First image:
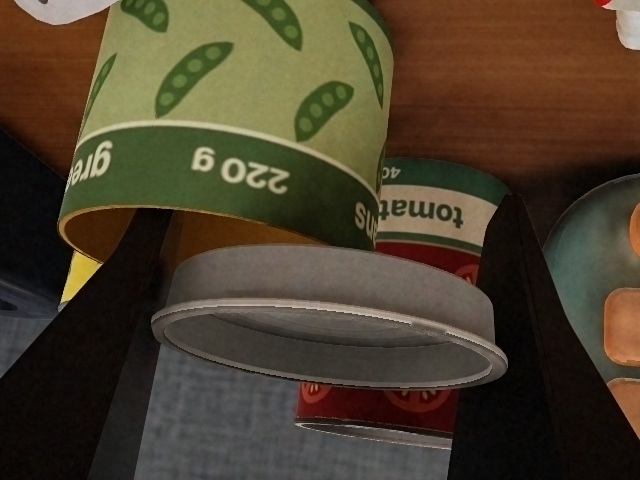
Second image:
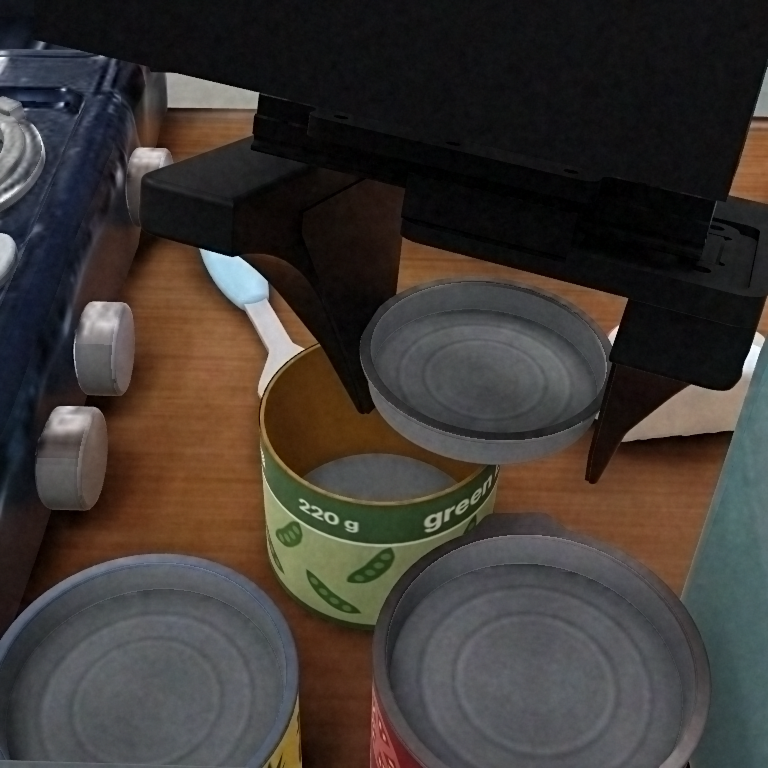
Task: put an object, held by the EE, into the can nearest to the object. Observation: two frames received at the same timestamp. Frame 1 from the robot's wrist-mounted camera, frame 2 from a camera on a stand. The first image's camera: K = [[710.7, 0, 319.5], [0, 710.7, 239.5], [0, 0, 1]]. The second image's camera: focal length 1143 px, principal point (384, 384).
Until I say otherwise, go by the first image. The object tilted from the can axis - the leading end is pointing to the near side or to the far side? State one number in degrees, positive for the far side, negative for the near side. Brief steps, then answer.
If it were straight, the object would be seen about 77° from end-on
It's seen about 74° from end-on
Its rear end leans 77 - 74 = 3° to the near side, so its leading end points to the far side
Final answer: 3

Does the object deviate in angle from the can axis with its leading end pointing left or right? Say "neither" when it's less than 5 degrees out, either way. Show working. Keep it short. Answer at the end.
Leading end at (331, 299)
10 mm back along its center line: (326, 352)
If it were straight, that would be at (325, 352)
The difference has a component of 0.7 px right
At about 5.47 px/mm, that's 0.7 / 5.47 = 0.1 mm
Its rear end leans asin(0.1 / 10) = 1° that way, so its leading end points left
Final answer: neither

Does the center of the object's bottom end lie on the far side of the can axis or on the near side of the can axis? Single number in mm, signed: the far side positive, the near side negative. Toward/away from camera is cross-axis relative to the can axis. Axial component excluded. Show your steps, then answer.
The first image: leading end at (331, 299), can at (217, 262)
The second image: leading end at (483, 384), can at (382, 411)
Let g be the gap along the axis, d the offset away from the first image's camera, and s the offset to the right in the first image
s ≈ 23.1 mm
In the first image it looks 3.1 mm out along the axis: 0.97 g + 0.25 d - 0.02 s = 3.1
In the second image it looks 7.6 mm out along the axis: 0.71 g - 0.67 d - 0.21 s = 7.6
Solving: g = 6.6 mm, d = -11.5 mm
Final answer: -11.5

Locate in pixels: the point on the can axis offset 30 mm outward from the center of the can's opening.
(189, 412)

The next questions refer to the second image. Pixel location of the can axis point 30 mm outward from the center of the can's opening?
(384, 321)

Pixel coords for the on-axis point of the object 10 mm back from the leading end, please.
(487, 353)

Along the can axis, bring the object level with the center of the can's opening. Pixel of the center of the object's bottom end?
(481, 402)

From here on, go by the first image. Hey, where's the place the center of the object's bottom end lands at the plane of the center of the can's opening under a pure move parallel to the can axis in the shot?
(336, 265)

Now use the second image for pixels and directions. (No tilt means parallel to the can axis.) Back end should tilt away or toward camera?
toward
